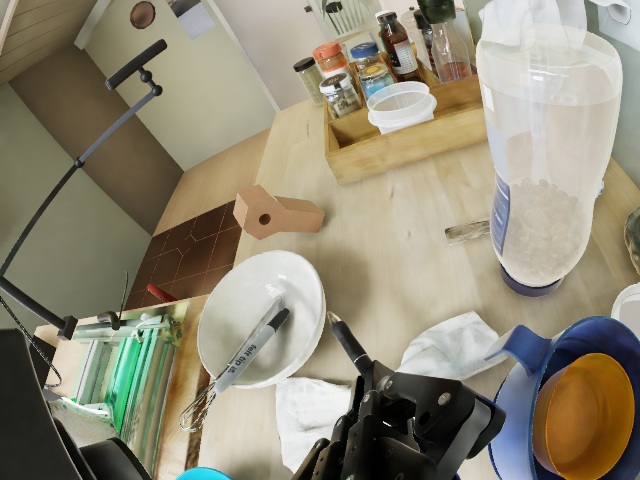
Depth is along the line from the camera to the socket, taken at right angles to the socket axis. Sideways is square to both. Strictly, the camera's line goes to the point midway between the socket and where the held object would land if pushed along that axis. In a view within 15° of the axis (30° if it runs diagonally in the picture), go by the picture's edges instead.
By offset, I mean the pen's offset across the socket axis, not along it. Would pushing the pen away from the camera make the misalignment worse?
Yes
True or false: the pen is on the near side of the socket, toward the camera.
False
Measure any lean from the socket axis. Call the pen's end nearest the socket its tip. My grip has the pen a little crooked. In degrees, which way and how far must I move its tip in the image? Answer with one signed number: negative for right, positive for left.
4.2°
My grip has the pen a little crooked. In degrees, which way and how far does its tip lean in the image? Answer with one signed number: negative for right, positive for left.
-4.2°
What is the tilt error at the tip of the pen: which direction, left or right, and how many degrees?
Right, 4.2°
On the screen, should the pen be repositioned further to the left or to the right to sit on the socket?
It should be repositioned further to the right.
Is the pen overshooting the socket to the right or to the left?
left
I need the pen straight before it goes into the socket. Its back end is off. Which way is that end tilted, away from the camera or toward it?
Away from the camera.
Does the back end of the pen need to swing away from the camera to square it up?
No
